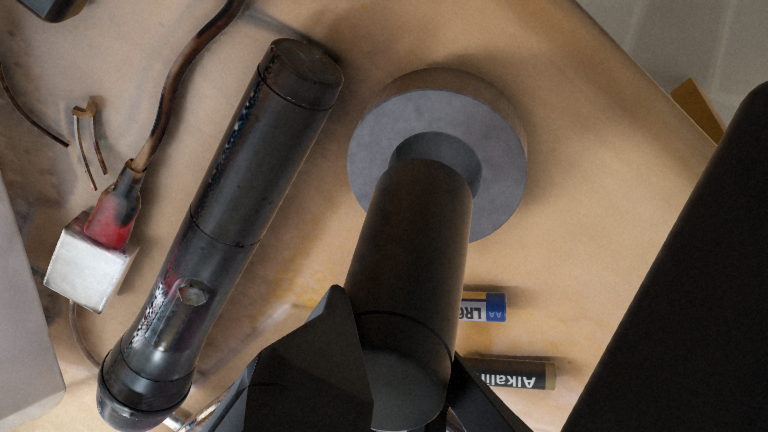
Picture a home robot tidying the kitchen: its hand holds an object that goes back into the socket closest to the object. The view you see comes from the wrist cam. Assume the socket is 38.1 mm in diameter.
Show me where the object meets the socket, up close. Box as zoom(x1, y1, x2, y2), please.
zoom(220, 22, 630, 432)
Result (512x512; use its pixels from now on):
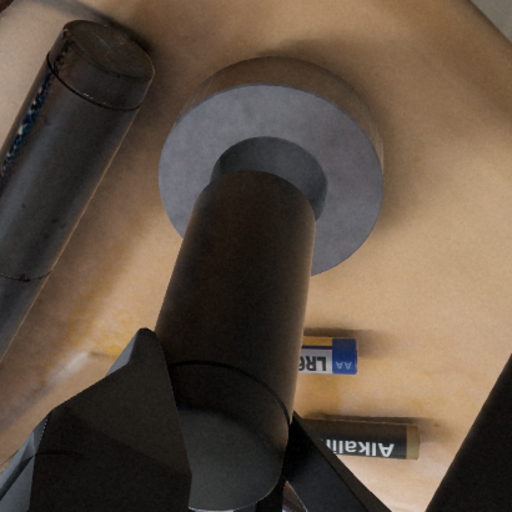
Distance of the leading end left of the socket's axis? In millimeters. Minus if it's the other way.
+1.9
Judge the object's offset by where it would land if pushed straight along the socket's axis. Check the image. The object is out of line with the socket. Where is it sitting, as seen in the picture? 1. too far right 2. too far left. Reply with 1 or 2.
2
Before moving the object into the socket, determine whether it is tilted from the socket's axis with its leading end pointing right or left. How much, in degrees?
left, 1.0°
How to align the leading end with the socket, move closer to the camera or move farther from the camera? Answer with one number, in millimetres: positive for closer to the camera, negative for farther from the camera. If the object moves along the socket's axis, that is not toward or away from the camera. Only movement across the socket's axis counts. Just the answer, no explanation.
-6.1
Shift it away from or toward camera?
Away
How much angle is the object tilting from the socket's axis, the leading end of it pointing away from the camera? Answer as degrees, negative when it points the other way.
-0.8
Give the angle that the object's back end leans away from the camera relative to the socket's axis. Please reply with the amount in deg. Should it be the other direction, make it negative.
+0.8
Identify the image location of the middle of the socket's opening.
x=267, y=190
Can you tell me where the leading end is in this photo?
x=253, y=223
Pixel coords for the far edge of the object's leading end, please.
x=241, y=271
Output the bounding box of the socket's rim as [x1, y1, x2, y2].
[210, 136, 327, 240]
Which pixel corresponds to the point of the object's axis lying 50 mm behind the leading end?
x=227, y=339
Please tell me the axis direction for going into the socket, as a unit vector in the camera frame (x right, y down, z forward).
[0.18, -0.54, 0.82]
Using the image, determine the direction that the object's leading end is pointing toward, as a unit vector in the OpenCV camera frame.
[0.17, -0.56, 0.81]
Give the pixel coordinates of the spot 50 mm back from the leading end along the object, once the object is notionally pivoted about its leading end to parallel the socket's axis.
x=224, y=336
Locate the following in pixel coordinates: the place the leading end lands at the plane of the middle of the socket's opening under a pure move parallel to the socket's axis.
x=266, y=172
